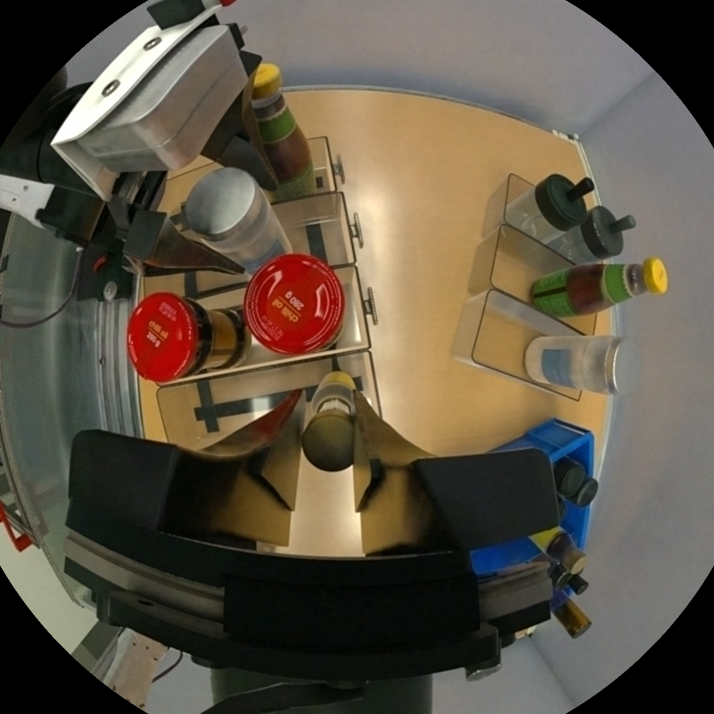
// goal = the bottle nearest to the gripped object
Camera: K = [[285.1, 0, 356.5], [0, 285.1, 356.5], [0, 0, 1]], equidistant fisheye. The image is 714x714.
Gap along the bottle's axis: 31.2 mm
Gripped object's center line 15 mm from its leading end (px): [332, 442]

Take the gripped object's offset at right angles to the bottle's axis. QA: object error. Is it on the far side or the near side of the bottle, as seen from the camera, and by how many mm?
Near side, 1.7 mm

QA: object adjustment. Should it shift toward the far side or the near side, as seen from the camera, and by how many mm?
Far side, 1.7 mm
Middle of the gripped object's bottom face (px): [333, 434]
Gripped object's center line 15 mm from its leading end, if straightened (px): [332, 444]
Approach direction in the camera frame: [-0.05, -0.04, 1.00]
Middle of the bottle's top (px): [333, 421]

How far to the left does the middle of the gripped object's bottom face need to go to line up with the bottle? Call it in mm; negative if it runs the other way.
0.2
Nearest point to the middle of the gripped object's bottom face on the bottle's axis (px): [332, 437]

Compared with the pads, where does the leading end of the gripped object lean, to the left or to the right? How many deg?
Left, 1°

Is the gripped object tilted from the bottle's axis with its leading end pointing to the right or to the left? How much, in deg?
0°

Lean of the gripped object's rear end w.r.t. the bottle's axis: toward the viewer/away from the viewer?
Toward
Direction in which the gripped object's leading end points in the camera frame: [-0.05, 0.03, 1.00]
